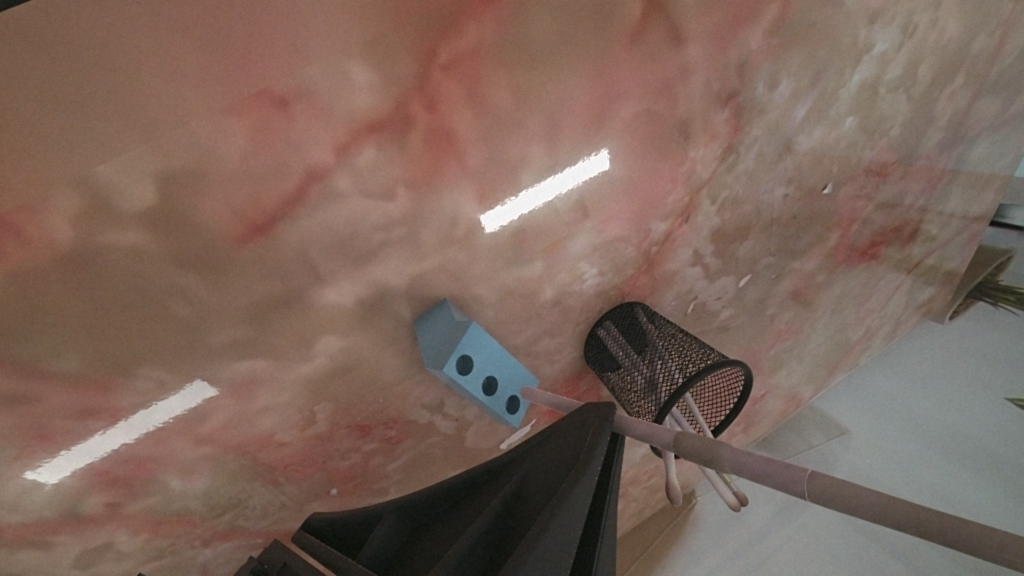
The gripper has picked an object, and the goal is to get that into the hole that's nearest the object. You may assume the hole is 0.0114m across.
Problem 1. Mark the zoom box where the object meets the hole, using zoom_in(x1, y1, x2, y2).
zoom_in(430, 320, 560, 450)
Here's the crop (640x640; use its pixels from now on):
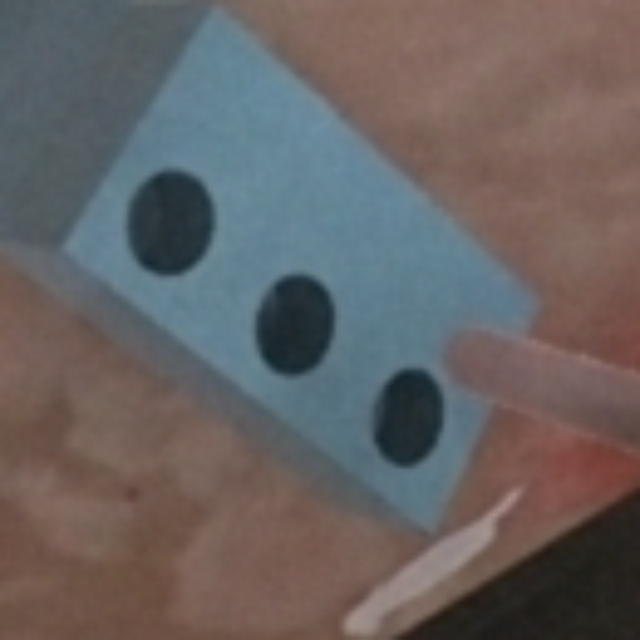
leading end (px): (455, 353)
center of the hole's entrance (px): (295, 324)
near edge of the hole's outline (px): (256, 317)
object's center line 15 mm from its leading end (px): (554, 385)
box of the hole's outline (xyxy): [255, 273, 335, 376]
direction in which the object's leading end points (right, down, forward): [-0.58, 0.05, 0.82]
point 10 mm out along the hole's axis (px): (350, 334)
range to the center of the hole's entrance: 20.3 cm
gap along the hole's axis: 31.7 mm
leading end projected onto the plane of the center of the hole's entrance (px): (265, 319)

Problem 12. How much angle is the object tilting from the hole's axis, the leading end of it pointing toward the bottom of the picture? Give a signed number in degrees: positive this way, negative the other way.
-5

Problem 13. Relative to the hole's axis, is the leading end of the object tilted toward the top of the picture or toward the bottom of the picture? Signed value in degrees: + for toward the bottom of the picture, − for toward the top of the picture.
-5

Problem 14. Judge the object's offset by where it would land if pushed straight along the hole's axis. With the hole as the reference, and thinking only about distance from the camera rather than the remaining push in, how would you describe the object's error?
Closer to the camera than the target
